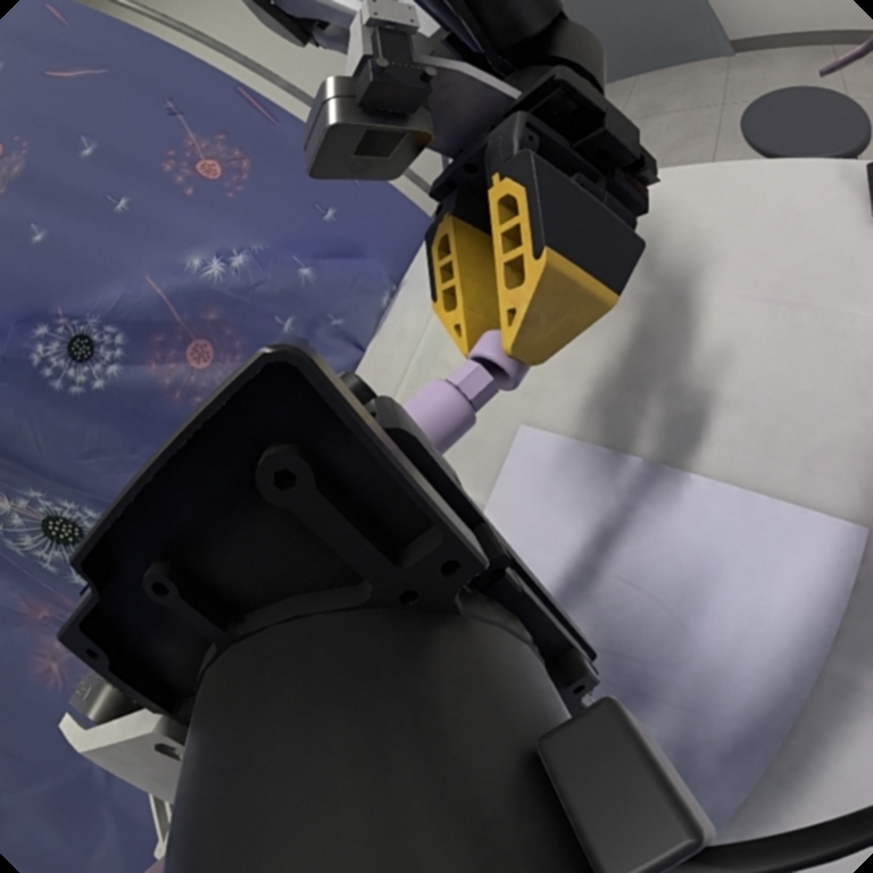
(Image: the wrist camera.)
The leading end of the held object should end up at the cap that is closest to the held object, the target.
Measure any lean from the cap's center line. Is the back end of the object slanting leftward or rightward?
It slants leftward.
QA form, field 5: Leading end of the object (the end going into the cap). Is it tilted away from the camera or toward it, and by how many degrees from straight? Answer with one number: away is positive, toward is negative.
-3.3°
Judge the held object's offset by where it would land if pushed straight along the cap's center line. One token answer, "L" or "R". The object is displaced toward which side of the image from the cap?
L
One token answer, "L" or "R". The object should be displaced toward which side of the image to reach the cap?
R
